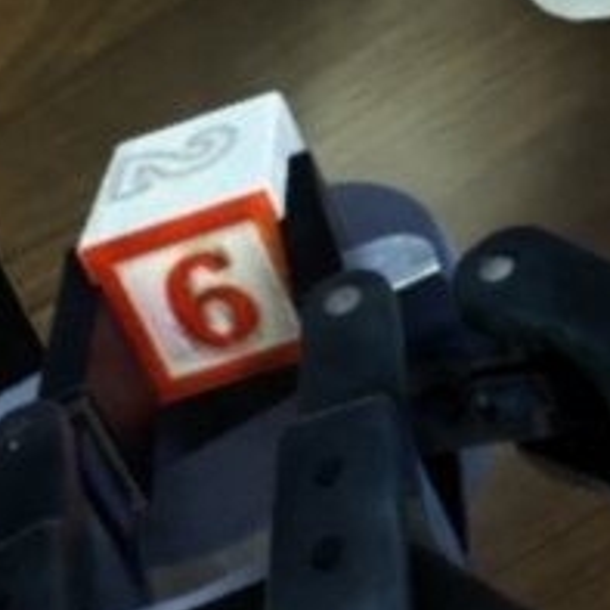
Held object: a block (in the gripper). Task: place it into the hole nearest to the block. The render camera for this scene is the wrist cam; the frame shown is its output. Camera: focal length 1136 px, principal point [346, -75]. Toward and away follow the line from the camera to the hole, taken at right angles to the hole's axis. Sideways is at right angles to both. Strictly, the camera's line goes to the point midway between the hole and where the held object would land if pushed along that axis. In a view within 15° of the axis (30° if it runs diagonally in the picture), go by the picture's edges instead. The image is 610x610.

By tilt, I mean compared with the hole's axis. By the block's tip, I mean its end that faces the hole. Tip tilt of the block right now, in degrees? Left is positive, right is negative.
+10°
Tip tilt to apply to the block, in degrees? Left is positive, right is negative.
-10°
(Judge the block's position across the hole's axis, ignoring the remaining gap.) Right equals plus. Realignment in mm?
-4.5 mm
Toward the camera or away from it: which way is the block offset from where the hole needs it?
Toward
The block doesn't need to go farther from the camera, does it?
Yes, it does.
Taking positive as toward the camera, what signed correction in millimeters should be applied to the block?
-2.6 mm
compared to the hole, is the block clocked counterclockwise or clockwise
clockwise
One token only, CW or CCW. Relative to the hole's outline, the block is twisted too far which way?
CW
